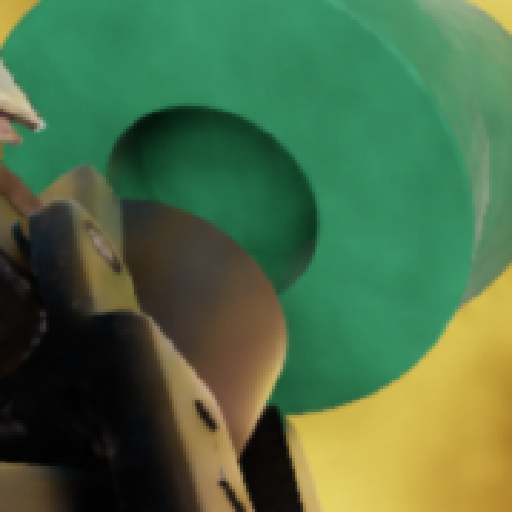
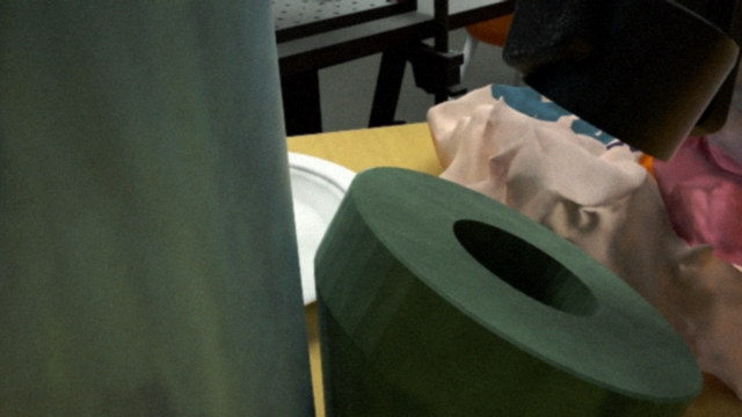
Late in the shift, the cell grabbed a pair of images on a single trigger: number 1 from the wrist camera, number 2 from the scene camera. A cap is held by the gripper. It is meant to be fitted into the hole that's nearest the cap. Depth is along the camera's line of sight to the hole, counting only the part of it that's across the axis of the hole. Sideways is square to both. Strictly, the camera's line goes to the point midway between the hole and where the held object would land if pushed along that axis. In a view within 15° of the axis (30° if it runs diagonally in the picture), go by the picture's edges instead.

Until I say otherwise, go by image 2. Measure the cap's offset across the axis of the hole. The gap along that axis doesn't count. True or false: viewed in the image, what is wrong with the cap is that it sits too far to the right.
False
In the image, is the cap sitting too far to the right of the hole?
No
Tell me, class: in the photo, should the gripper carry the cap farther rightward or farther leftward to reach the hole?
It should carry it farther rightward.
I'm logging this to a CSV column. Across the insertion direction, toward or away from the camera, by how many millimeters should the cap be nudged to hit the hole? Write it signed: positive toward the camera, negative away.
5.1
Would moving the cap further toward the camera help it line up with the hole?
Yes
